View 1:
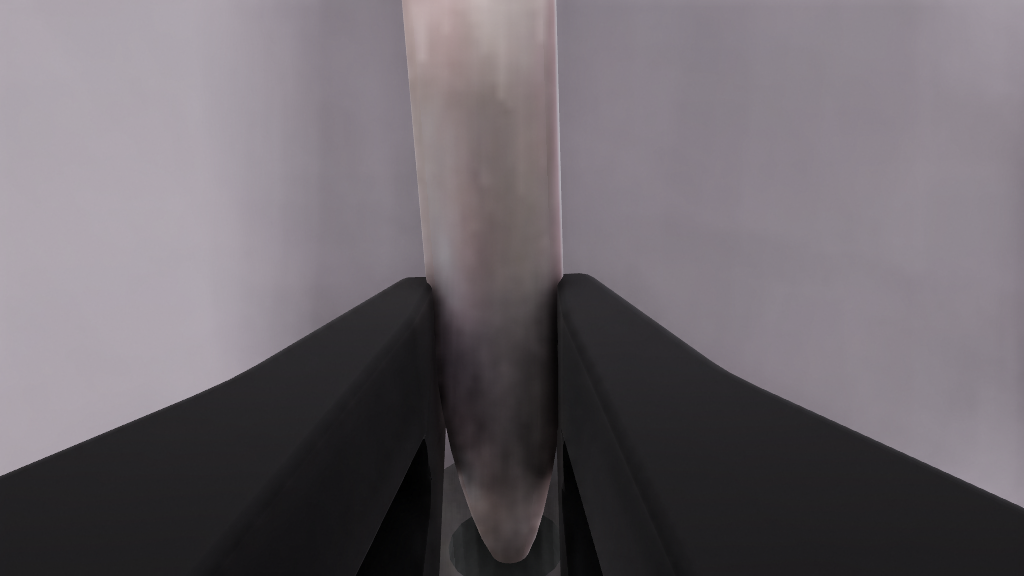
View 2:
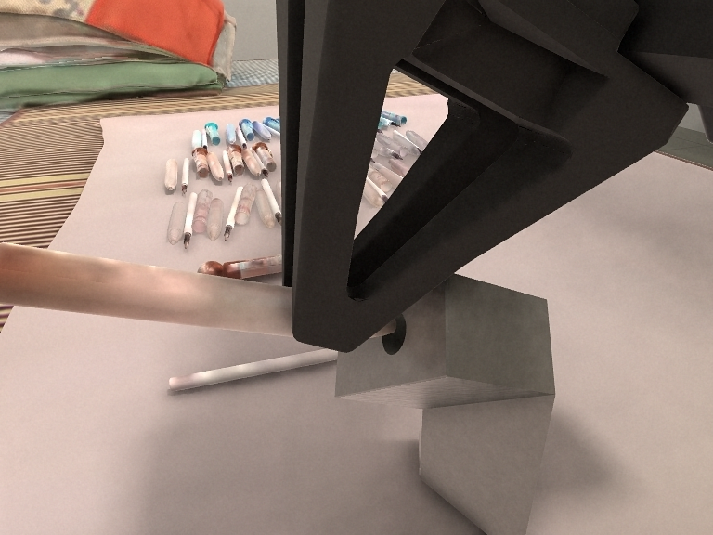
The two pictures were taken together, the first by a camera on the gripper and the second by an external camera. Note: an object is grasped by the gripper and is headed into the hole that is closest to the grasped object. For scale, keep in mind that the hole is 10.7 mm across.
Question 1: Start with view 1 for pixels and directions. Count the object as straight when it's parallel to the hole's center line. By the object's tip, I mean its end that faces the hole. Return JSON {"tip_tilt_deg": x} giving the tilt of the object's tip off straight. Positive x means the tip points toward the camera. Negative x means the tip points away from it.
{"tip_tilt_deg": 4}
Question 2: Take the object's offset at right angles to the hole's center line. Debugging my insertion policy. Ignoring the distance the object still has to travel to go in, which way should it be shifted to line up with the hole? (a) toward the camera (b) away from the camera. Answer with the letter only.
b
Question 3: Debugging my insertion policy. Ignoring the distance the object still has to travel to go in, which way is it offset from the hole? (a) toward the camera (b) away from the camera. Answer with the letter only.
a
